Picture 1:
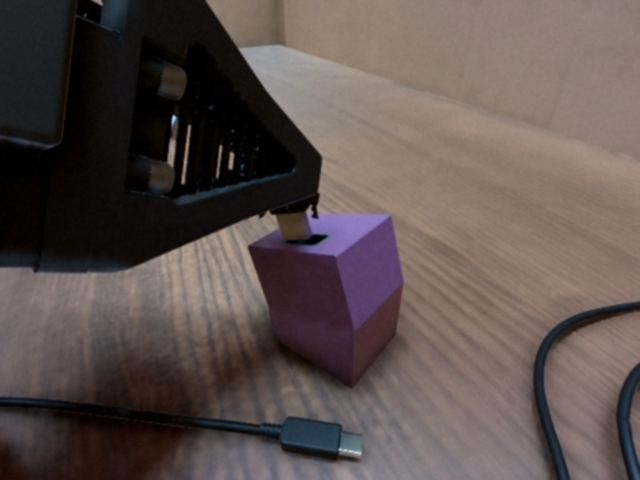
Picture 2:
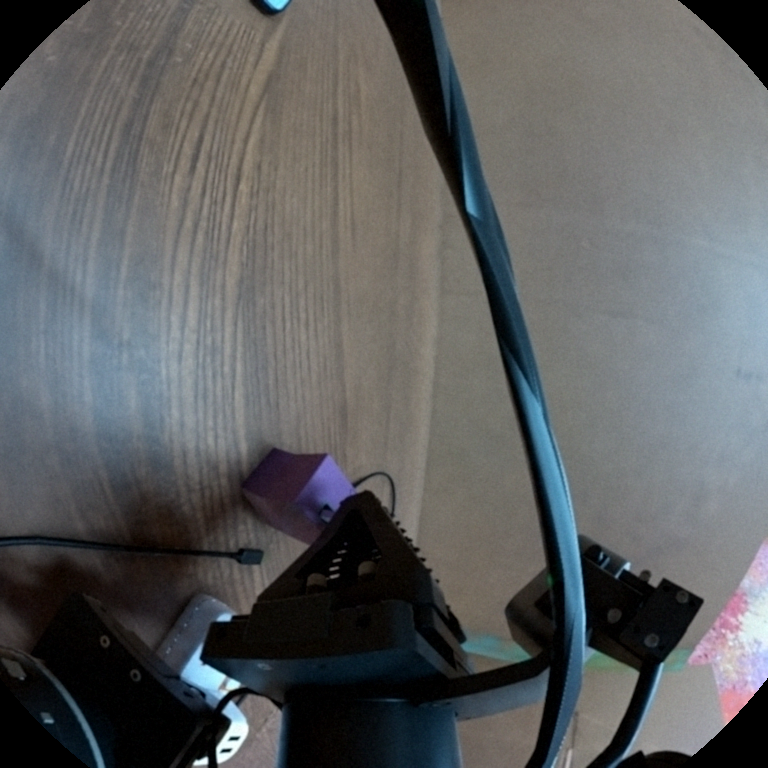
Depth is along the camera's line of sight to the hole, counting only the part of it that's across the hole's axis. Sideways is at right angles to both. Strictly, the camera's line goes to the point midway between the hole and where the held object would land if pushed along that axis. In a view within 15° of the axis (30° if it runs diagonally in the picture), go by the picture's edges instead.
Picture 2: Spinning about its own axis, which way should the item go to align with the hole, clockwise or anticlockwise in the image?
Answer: It should go clockwise.

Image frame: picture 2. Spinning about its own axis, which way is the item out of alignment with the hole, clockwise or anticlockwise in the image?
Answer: It's out anticlockwise.

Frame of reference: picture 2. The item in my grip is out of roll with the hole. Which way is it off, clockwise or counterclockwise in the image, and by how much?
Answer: Counterclockwise, by 10.9°.

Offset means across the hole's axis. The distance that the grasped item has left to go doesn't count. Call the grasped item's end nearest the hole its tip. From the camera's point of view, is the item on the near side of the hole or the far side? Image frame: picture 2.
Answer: The near side.

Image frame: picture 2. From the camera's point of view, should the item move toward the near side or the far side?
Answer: Toward the far side.
